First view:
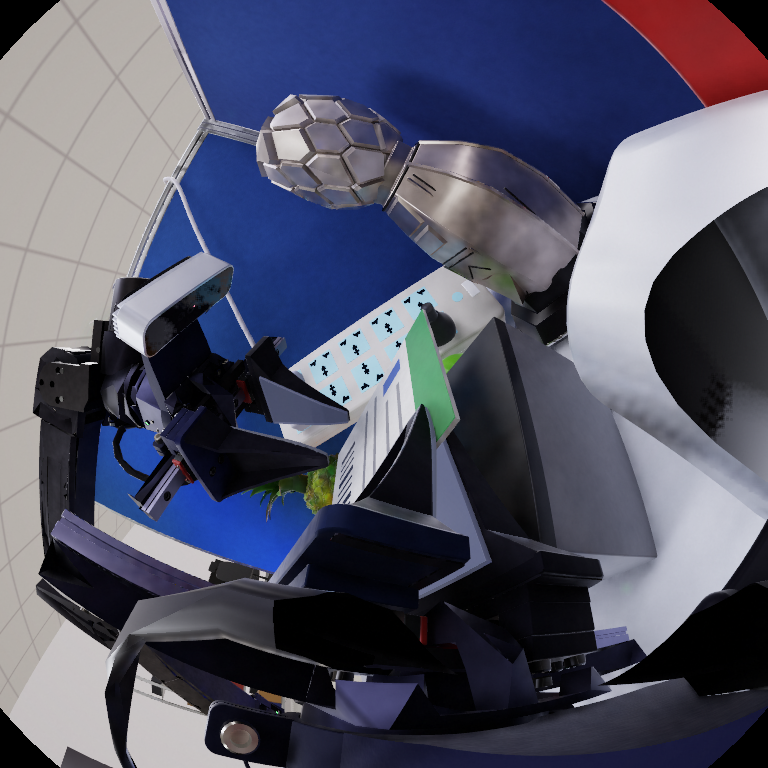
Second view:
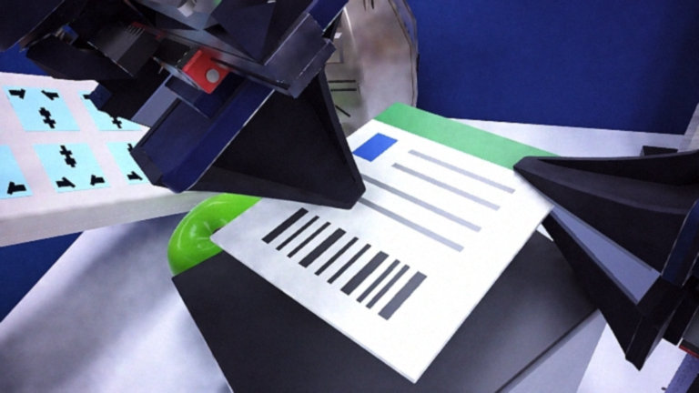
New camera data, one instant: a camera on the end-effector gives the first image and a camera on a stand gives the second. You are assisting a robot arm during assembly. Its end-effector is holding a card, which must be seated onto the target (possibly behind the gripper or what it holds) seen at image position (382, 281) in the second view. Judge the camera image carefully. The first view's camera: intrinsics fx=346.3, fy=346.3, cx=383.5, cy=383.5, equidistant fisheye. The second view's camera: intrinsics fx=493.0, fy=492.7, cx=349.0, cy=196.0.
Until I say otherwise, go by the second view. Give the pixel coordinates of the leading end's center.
x=403, y=203
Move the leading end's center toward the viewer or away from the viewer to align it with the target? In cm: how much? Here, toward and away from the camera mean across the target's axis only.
0.88 cm toward
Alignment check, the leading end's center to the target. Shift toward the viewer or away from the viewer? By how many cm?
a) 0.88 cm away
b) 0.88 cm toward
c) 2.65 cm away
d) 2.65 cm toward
b
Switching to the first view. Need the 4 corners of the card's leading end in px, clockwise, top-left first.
x=425, y=310, x=461, y=419, x=327, y=578, x=341, y=455
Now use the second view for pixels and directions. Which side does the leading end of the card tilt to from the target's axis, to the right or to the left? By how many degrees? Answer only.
0°
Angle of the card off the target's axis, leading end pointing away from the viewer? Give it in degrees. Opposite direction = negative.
-1
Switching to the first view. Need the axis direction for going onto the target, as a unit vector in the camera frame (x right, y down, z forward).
[0.90, 0.35, 0.25]
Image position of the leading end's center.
x=377, y=445
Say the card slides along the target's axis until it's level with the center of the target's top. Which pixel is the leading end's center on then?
x=440, y=465
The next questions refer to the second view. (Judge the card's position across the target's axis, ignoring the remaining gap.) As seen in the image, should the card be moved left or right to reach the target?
Left
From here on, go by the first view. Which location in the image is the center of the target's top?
x=427, y=477
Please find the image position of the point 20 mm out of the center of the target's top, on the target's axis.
x=396, y=468
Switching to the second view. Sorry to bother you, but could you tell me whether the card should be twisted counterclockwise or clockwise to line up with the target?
Clockwise
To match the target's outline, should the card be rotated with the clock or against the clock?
with
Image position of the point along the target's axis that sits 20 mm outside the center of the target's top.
x=380, y=250
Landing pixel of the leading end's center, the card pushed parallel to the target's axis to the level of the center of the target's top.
x=405, y=264
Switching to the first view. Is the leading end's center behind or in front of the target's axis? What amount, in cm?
1.07 cm in front
